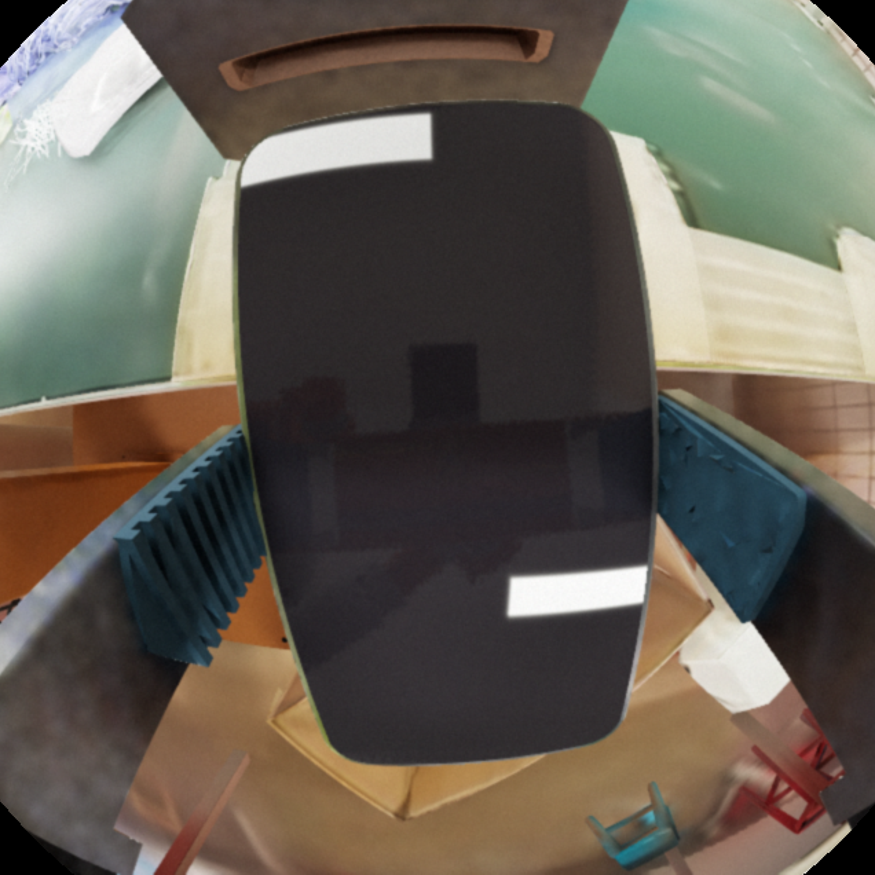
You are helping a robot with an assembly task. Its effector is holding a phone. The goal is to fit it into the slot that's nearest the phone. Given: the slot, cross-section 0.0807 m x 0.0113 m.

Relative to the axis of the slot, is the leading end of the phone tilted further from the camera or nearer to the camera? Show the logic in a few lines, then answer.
Leading end at [422, 113]
50 mm back along its center line: [443, 332]
If it were straight, that would be at [438, 324]
The difference has a component of 10.5 px further from the camera
At about 1.61 px/mm, that's 10.5 / 1.61 = 6.5 mm
Its rear end leans asin(6.5 / 50) = 7° that way, so its leading end points nearer to the camera
So: Nearer
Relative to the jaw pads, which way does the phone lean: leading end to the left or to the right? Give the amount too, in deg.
0°
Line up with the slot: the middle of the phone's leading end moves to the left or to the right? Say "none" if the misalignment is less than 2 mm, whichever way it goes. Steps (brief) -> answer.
Leading end at [422, 113], slot at [383, 45]
Gap along the axis ≈ 32.7 mm
Pushed straight in, it lands at [415, 40]
Its miss has a component of 33.0 px to the right
Scale that way ≈ 3.9 px/mm
Offset = 33.0 / 3.9 = 8.5 mm
So: Left
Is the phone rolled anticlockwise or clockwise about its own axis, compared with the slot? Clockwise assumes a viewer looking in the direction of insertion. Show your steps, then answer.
Across its leading end, its midline runs from [269, 142] to [576, 114]
Matched to the slot, that would run from [267, 139] to [575, 117]
So it's rolled about 2° anticlockwise
So: Anticlockwise
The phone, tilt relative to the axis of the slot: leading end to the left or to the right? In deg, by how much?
Left, 1°
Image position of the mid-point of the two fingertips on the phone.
[456, 462]
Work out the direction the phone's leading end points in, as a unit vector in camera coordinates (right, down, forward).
[-0.09, -0.99, -0.12]
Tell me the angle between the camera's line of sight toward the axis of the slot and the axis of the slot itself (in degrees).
32°
